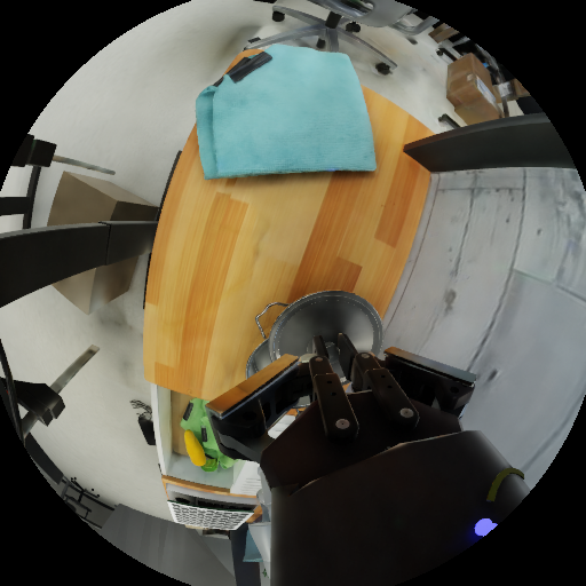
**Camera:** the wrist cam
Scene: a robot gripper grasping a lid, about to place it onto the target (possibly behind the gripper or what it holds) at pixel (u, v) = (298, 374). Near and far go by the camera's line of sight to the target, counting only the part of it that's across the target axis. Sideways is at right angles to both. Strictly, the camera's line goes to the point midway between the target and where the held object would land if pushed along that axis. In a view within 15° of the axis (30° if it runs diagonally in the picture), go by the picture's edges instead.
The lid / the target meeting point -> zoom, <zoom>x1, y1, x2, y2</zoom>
<zoom>170, 180, 450, 460</zoom>
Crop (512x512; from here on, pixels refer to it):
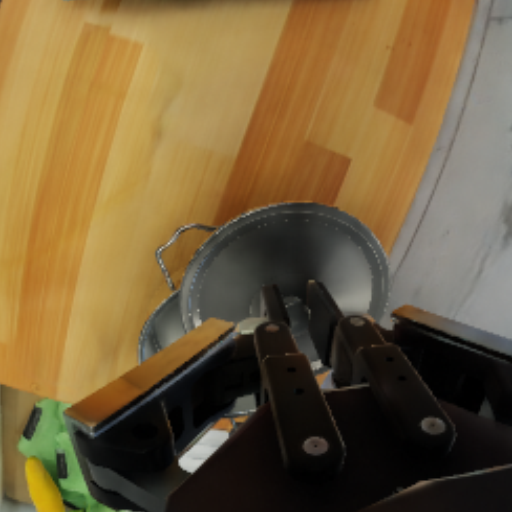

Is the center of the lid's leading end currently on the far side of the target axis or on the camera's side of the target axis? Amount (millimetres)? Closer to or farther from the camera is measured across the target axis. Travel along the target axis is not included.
Camera's side, 24.4 mm

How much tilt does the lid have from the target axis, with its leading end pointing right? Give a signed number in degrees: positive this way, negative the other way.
7.6

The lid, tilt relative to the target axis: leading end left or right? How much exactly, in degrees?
Right, 7.6 deg

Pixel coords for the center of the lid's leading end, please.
[288, 302]

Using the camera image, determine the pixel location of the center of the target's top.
[235, 355]

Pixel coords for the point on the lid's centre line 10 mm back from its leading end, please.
[292, 314]

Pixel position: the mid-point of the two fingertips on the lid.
[290, 303]

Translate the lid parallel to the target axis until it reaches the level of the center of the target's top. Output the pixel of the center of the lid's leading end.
[283, 294]
